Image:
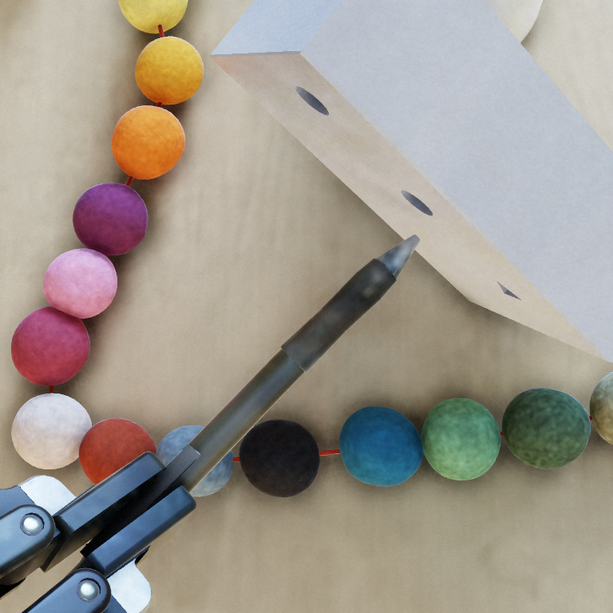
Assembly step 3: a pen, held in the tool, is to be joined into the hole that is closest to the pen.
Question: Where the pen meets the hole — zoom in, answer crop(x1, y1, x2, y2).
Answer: crop(280, 170, 480, 370)
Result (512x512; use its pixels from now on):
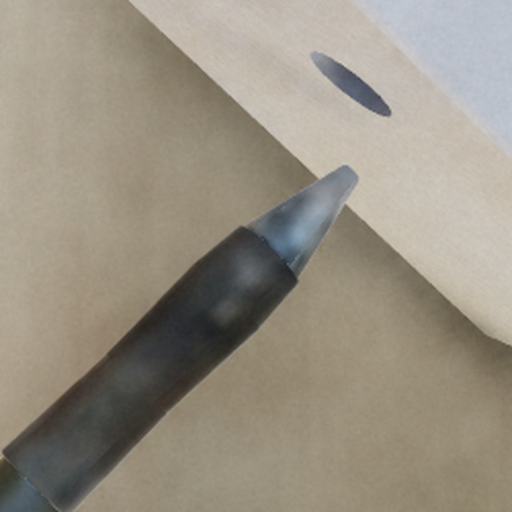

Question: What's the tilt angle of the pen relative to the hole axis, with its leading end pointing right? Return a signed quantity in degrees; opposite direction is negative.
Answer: 6

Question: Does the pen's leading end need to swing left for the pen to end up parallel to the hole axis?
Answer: Yes

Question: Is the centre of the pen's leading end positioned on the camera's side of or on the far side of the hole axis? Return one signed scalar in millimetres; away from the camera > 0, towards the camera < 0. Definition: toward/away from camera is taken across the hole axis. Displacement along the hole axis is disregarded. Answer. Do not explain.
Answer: 8

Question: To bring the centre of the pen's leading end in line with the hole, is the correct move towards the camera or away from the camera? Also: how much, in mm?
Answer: Towards, 8 mm
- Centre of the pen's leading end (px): [352, 171]
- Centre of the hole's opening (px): [350, 84]
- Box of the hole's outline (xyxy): [309, 51, 391, 117]
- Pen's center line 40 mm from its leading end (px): [100, 424]
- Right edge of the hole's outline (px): [391, 116]
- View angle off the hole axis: 78°
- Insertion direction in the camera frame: [0.62, -0.78, 0.05]
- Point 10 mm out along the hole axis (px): [293, 156]
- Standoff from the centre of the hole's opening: 6 mm
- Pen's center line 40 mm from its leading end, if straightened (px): [129, 451]
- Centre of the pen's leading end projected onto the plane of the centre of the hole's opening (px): [385, 130]
